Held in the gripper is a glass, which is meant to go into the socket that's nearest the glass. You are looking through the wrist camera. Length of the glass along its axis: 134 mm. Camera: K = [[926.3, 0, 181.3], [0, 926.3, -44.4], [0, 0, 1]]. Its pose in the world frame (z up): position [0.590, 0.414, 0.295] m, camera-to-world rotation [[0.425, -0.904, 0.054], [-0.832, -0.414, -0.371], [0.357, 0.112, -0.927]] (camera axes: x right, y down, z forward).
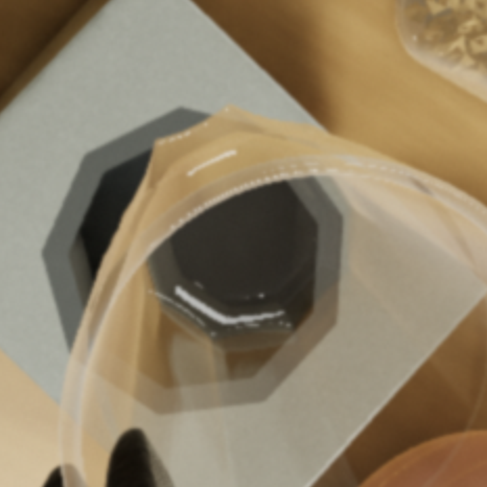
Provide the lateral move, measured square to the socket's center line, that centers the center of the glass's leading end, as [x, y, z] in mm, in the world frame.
[-16.8, 6.4, -2.4]

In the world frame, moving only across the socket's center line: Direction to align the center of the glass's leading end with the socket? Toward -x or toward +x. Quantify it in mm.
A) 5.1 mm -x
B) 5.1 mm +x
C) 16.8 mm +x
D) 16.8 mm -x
D

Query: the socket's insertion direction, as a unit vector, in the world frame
[0.00, -0.35, -0.94]

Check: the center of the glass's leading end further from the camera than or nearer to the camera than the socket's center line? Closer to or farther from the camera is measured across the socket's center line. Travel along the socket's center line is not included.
Nearer

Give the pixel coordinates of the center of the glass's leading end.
[241, 221]

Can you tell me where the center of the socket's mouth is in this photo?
[196, 261]

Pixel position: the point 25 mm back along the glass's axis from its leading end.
[250, 243]

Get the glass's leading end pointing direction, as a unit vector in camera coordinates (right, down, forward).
[-0.04, 0.04, 1.00]

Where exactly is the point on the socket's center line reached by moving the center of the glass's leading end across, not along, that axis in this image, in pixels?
[196, 263]

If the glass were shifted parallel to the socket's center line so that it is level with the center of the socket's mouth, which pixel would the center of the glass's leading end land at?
[240, 219]

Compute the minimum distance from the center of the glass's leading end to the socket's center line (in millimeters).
18.1
